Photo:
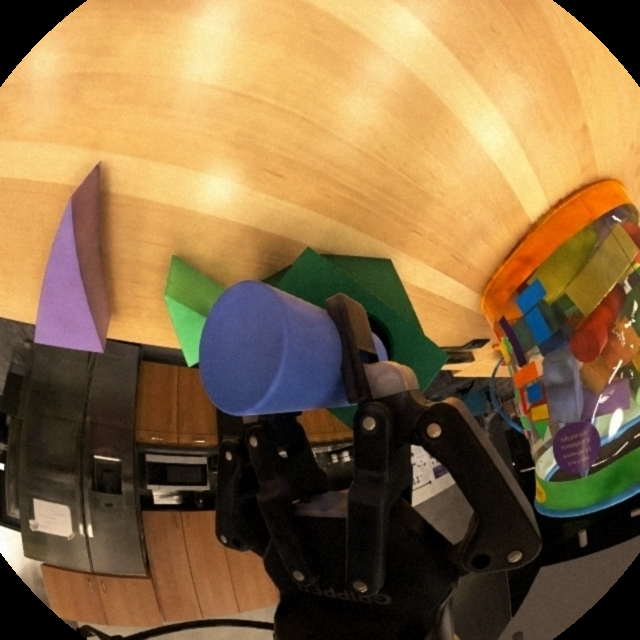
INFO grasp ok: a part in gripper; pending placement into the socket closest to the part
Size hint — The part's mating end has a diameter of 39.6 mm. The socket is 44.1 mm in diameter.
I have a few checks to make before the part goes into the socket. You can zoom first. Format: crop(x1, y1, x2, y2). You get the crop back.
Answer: crop(160, 160, 530, 530)
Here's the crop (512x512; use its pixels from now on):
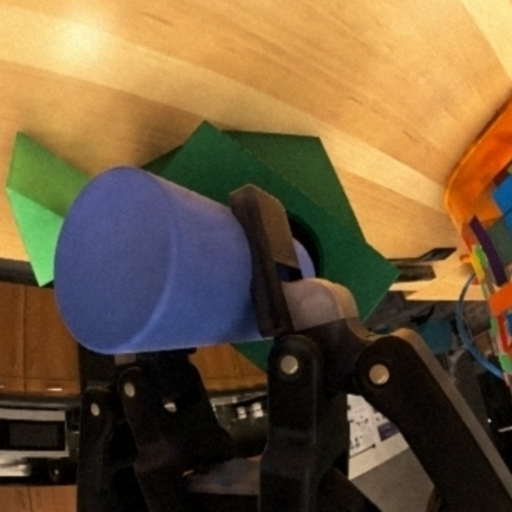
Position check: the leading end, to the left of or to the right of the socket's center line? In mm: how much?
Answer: Left, 1 mm
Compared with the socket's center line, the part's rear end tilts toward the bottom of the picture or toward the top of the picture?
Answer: Up
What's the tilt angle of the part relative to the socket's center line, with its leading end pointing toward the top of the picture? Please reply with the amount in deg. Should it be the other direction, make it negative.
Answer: -6
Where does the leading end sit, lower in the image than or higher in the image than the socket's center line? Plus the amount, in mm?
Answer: Lower, 8 mm
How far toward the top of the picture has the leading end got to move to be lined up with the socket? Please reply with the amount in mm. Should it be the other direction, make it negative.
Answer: 8
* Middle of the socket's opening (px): (268, 263)
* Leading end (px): (265, 284)
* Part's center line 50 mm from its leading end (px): (178, 267)
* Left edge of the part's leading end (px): (219, 286)
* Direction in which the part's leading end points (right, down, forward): [0.54, 0.22, 0.81]
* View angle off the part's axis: 26 deg
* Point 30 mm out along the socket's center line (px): (268, 259)
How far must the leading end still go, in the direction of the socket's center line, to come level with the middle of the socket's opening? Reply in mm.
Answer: Unclear when looking along the axis: roughly 0 to 11 mm. A look from the side would help.
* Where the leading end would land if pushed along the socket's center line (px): (265, 283)
